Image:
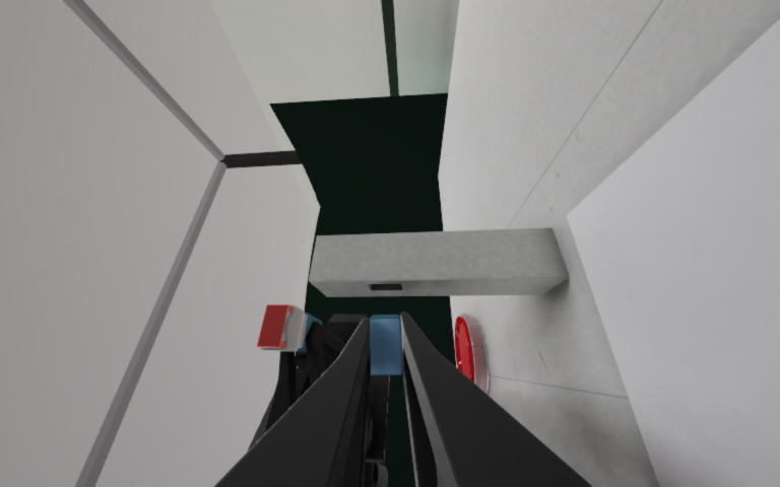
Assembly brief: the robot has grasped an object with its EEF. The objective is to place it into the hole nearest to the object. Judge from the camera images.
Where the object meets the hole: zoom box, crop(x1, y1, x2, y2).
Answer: crop(320, 240, 480, 400)
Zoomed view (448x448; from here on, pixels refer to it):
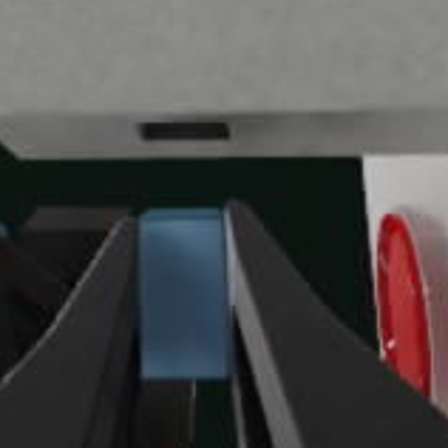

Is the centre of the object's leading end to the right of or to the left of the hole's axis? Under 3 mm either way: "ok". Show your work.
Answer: Leading end at (181, 211), hole at (183, 131)
Gap along the axis ≈ 13.2 mm
Pushed straight in, it lands at (183, 131)
Its miss has a component of 0.5 px to the right
Scale that way ≈ 5.9 px/mm
Offset = 0.5 / 5.9 = 0.1 mm
Answer: ok

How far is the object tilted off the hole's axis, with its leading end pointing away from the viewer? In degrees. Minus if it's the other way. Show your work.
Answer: If it were straight, the object would be seen about 78° from end-on
It's seen about 95° from end-on
Its back end leans 95 - 78 = 17° away from the viewer, so its leading end points toward the viewer
Answer: -17

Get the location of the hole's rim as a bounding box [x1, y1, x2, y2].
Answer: [132, 121, 230, 141]

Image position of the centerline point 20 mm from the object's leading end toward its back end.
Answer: (184, 346)

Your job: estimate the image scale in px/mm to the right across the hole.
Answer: 5.9

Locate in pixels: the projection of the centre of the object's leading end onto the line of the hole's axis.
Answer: (181, 211)

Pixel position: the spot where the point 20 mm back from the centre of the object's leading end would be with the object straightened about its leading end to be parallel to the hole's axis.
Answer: (177, 352)

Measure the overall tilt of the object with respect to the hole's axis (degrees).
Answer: 17°
